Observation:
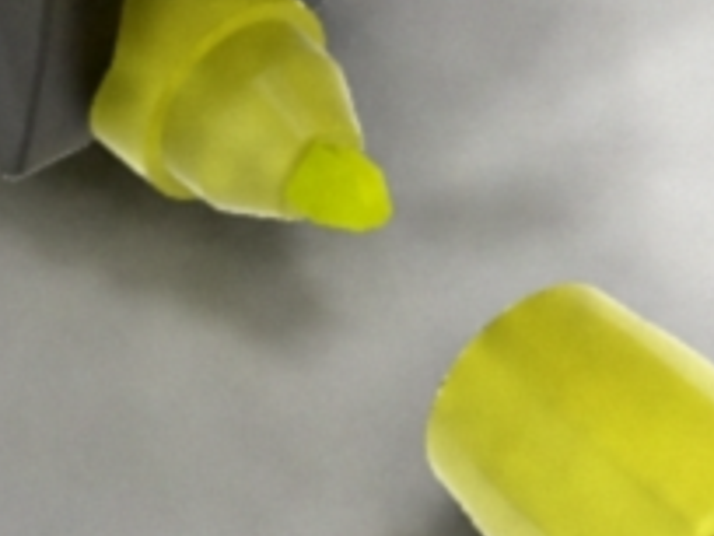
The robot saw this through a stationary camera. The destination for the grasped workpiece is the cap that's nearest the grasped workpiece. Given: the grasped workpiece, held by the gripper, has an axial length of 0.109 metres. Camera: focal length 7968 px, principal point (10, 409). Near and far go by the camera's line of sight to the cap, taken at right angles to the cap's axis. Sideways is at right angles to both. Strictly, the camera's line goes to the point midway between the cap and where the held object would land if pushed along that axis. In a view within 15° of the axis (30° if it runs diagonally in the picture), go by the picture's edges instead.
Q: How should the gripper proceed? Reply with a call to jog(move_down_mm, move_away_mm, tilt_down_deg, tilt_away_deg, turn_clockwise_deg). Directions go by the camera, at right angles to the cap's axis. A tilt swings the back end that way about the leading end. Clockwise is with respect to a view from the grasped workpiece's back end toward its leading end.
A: jog(1.8, -0.7, -1, 2, 0)
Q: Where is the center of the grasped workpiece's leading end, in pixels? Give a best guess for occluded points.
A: (382, 228)
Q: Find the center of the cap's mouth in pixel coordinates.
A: (519, 384)
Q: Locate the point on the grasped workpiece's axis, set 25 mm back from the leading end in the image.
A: (146, 28)
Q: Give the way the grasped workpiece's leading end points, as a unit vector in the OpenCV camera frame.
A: [0.62, 0.56, -0.55]
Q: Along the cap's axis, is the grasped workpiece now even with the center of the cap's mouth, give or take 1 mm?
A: No
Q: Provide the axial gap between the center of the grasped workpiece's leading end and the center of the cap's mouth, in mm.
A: 16.7 mm
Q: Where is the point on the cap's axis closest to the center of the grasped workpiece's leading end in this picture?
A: (359, 244)
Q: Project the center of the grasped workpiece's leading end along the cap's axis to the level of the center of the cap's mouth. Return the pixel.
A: (542, 367)
